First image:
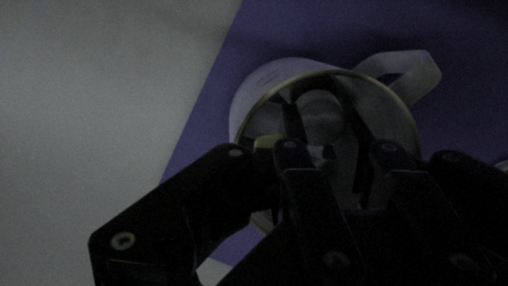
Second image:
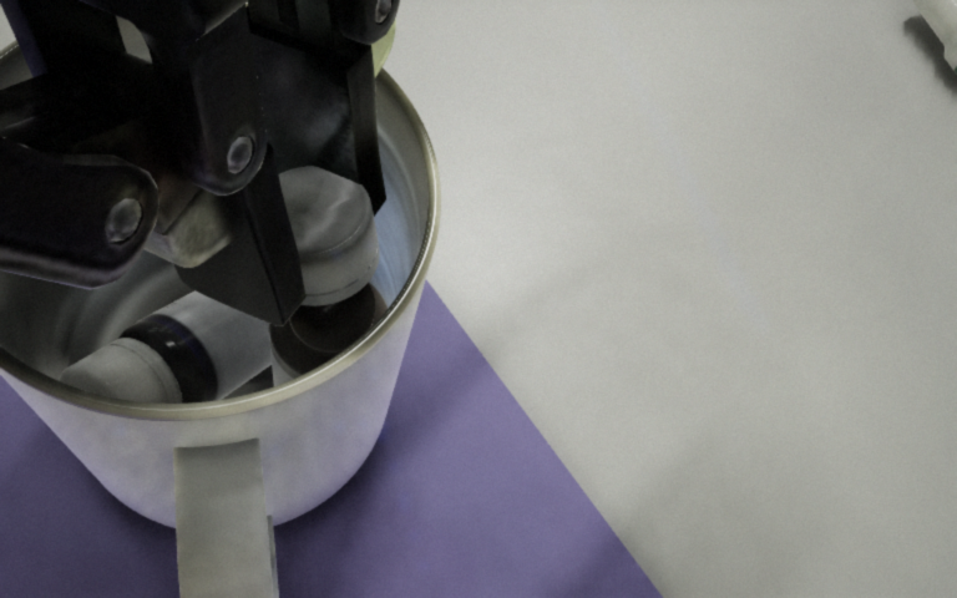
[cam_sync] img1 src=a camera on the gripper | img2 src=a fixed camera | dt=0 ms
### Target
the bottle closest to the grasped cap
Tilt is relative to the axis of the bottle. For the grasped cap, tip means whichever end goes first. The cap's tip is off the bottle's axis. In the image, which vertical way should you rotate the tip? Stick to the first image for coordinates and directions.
Down
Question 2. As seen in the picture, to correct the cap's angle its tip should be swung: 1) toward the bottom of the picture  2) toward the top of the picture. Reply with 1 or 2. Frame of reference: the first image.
1
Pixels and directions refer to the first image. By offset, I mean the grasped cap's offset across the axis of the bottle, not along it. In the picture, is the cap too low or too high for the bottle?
It's too low in the picture.
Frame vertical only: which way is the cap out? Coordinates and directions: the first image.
Toward the bottom
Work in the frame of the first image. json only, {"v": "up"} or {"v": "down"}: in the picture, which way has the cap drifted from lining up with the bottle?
{"v": "down"}
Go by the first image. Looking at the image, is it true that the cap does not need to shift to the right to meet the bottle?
No
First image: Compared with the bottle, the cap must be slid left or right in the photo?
Right
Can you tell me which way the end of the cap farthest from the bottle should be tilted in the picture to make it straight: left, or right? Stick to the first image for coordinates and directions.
Right
